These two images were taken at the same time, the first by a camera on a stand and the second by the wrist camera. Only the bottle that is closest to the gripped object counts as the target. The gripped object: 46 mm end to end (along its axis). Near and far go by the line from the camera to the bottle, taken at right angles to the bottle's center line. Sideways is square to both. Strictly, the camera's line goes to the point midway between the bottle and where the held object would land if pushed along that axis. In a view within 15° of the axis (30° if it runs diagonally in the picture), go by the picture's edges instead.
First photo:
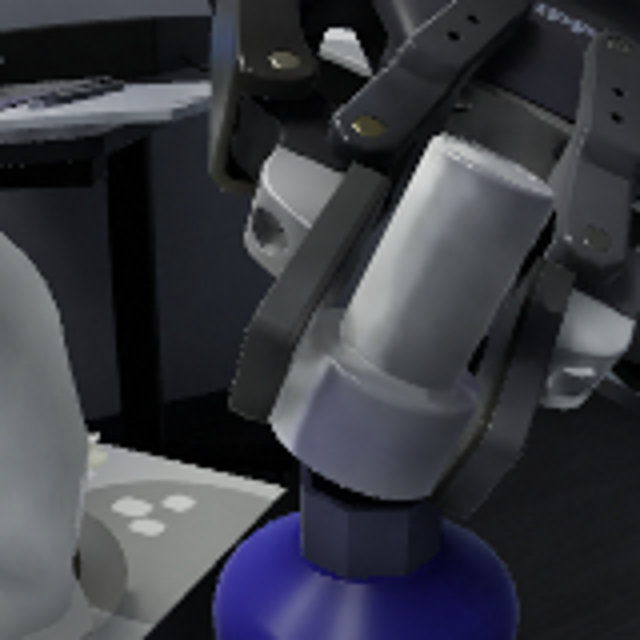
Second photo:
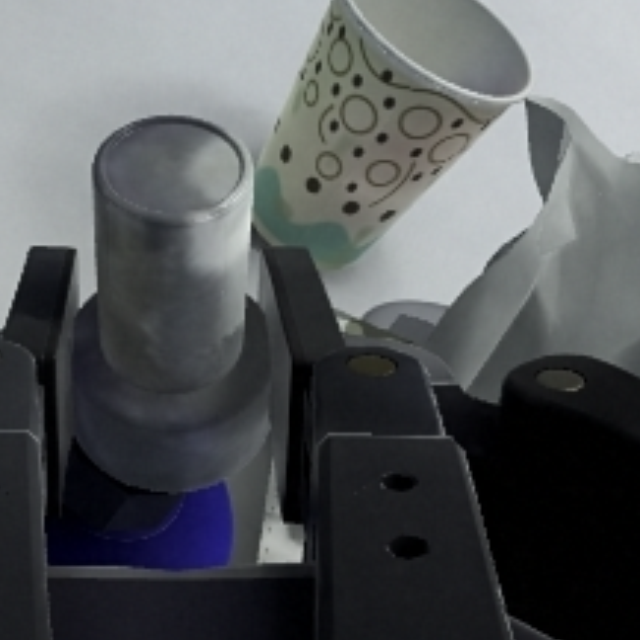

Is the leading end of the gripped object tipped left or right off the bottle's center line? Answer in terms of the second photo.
Right

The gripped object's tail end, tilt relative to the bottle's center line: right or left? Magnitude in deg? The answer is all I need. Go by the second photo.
Left, 20 deg

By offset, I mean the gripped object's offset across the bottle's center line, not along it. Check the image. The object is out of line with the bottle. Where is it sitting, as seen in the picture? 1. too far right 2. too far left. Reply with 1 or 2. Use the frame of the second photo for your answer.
1

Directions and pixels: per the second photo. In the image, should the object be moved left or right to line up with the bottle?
Left

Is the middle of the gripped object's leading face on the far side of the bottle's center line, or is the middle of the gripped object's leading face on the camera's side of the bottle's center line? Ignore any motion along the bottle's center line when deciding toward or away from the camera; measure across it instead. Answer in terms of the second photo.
Far side

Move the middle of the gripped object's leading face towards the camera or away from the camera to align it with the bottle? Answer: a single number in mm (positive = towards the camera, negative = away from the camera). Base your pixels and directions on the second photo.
2

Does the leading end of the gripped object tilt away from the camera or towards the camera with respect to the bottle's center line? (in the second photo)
Away

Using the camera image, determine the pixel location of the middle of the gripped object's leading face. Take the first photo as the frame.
x=355, y=439

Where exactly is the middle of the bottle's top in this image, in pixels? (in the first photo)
x=371, y=474

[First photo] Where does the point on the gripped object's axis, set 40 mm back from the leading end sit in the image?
x=476, y=205

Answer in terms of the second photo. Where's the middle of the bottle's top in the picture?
x=139, y=428

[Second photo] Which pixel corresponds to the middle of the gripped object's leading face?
x=170, y=407

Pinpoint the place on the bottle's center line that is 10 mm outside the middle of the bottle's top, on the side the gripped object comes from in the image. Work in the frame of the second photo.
x=165, y=391

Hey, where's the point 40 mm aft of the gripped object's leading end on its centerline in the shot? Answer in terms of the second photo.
x=172, y=203

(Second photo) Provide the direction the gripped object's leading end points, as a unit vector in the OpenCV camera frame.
[-0.05, 0.81, 0.59]

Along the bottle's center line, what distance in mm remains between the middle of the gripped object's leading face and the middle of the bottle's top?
6 mm

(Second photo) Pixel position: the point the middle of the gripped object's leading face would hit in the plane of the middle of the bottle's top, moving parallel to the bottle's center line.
x=155, y=429

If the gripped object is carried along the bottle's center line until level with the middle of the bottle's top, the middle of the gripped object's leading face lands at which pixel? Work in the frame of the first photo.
x=354, y=474
